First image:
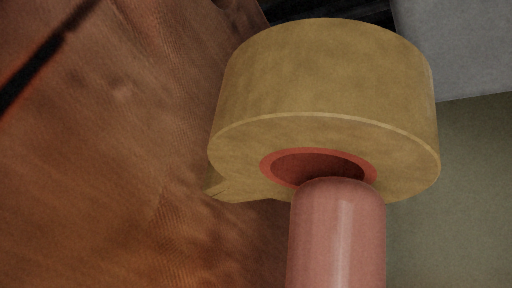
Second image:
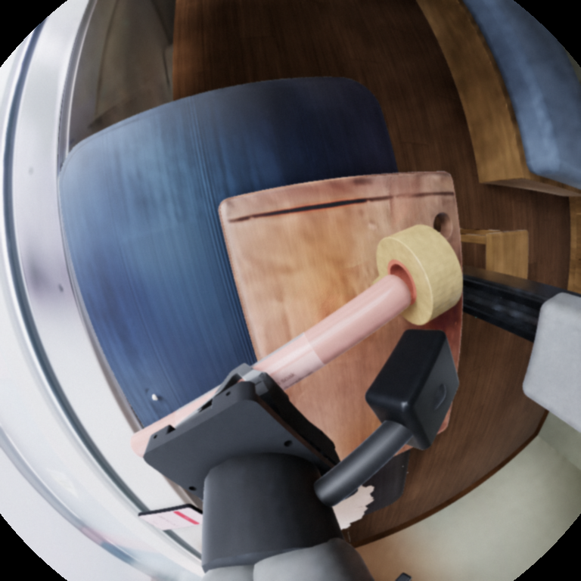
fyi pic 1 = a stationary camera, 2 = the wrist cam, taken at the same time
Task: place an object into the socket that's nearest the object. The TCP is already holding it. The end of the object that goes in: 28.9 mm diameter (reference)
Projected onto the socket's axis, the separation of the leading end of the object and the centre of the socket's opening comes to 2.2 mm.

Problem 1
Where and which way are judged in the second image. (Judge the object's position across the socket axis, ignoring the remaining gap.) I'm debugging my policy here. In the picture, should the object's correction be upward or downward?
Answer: Upward
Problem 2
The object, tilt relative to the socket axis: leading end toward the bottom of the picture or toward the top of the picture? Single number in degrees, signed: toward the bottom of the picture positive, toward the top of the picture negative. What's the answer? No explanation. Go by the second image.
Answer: -10
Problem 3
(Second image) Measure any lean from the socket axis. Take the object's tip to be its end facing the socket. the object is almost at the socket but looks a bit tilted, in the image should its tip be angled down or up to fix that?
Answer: its tip should be angled down.
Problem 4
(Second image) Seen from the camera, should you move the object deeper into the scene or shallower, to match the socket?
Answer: Deeper
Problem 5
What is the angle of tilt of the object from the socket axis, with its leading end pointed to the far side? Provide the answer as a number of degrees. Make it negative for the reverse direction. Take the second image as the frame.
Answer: -9
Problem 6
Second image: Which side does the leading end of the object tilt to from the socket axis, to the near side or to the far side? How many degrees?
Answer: Near side, 9°
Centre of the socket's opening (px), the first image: [316, 173]
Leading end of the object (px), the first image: [338, 178]
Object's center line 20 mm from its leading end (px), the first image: [335, 242]
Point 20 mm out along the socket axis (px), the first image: [311, 232]
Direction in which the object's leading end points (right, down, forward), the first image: [0.09, -0.97, 0.23]
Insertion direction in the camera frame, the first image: [0.15, -0.89, 0.44]
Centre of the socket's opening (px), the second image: [401, 282]
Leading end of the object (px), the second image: [404, 285]
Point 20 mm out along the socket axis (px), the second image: [380, 292]
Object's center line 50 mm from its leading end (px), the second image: [351, 324]
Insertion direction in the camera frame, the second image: [0.92, -0.40, 0.07]
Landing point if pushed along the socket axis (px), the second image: [406, 284]
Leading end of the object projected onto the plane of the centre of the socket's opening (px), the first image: [338, 171]
